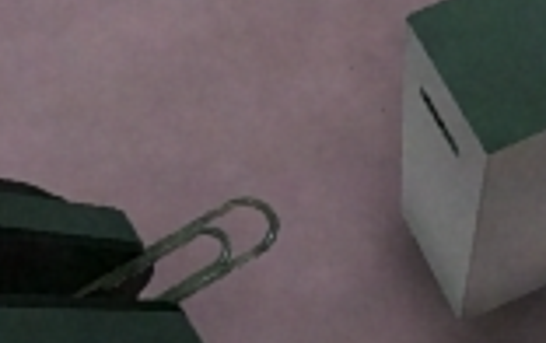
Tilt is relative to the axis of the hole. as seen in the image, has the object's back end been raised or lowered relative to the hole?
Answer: it's been lowered.
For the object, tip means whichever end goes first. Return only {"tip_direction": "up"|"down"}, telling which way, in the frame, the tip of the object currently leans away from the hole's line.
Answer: {"tip_direction": "up"}
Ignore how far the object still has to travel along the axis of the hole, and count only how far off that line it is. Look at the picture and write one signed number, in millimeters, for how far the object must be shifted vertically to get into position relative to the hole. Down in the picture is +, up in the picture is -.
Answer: -1.7 mm
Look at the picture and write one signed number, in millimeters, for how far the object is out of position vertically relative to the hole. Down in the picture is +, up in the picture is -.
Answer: +1.7 mm
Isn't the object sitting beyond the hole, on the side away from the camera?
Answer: No
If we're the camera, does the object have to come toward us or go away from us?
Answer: away from us
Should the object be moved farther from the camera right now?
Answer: Yes
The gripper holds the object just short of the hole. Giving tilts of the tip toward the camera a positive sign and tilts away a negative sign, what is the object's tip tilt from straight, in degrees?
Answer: -7.4°
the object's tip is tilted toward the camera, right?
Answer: no
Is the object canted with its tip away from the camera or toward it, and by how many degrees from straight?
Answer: Tip away from the camera, 7.4°
